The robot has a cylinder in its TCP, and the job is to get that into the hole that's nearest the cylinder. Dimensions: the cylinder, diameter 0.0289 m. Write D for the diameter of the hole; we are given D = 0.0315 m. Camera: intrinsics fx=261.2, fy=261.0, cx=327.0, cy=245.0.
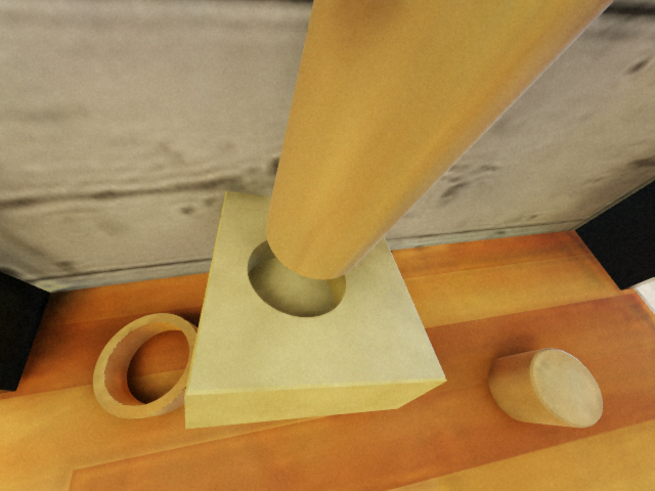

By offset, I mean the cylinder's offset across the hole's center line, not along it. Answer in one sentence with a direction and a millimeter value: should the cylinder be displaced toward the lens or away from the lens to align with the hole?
It should be displaced 3 mm toward the lens.

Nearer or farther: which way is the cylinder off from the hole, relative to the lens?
Farther

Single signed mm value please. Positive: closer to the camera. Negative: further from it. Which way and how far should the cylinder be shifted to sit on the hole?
3

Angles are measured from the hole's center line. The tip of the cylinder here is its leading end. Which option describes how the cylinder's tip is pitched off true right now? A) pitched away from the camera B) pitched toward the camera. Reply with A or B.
A

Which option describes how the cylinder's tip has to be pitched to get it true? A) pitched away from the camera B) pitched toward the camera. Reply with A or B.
B

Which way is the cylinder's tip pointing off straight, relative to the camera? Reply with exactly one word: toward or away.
away
